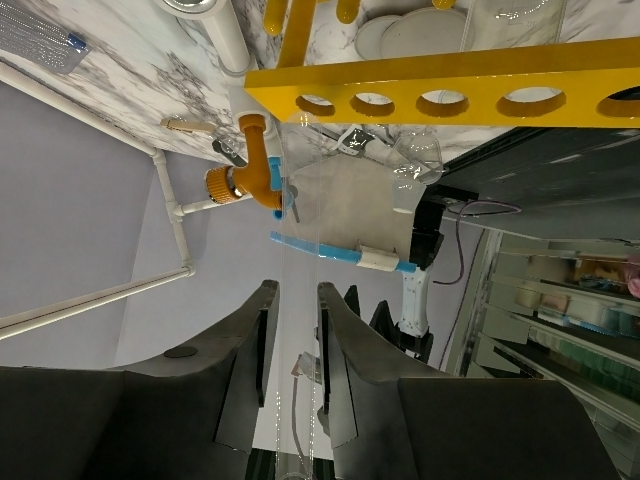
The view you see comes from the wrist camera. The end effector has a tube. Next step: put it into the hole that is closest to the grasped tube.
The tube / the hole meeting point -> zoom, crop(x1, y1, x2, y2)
crop(170, 10, 390, 230)
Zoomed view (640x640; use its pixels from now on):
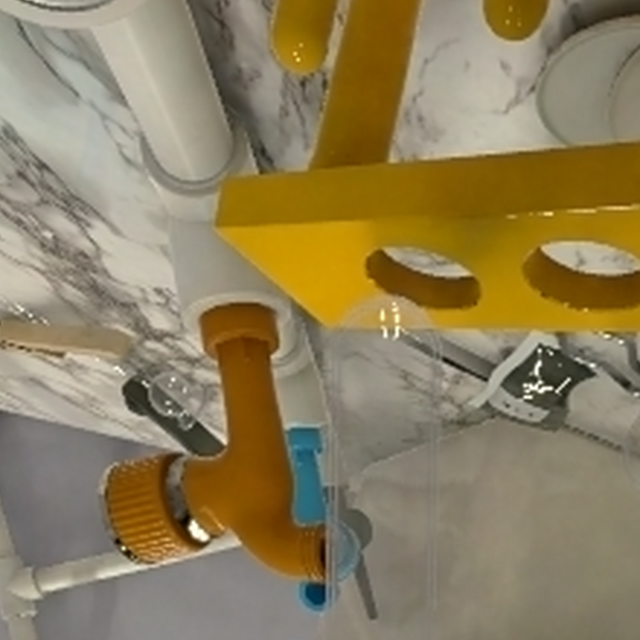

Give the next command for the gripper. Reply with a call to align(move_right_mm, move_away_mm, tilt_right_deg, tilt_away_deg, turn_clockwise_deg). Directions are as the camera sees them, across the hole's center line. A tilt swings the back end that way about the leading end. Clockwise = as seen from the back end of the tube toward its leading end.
align(5.4, 6.3, -11, 0, 0)
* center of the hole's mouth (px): [422, 281]
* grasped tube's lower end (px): [388, 299]
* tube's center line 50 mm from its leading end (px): [381, 582]
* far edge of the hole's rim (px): [416, 306]
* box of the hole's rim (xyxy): [364, 248, 480, 311]
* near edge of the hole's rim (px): [430, 253]
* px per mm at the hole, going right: 5.4
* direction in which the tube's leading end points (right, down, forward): [0.03, -1.00, -0.03]
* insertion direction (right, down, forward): [0.22, -0.98, 0.00]
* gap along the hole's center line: 7.7 mm
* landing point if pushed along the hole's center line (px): [397, 257]
